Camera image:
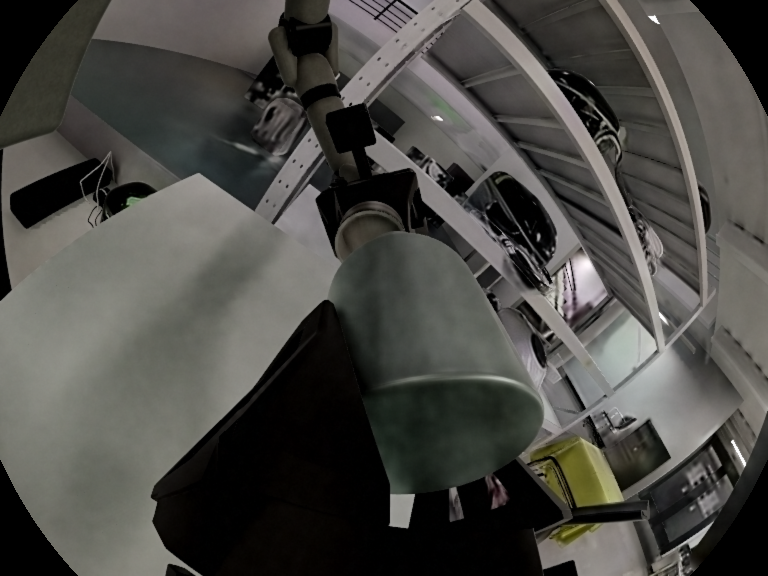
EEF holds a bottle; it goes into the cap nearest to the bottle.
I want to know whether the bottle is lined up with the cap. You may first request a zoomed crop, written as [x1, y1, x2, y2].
[190, 110, 620, 540]
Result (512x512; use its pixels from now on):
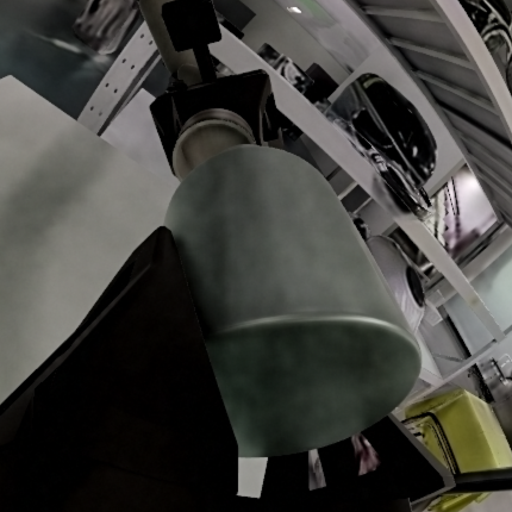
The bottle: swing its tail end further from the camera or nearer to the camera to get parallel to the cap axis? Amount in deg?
0°
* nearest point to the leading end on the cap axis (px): [214, 182]
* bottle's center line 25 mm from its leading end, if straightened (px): [248, 206]
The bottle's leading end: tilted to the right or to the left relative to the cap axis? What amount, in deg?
left, 1°
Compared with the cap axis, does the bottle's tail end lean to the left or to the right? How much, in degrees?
right, 1°
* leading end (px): [245, 182]
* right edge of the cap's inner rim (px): [255, 160]
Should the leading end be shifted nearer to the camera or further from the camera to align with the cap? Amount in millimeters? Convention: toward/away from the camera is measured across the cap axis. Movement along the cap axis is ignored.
nearer, 0.6 mm
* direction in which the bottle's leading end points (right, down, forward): [-0.03, -0.51, 0.86]
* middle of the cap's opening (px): [215, 161]
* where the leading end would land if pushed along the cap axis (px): [243, 161]
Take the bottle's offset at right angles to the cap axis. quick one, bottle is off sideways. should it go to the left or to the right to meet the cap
to the left
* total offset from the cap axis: 16.2 mm
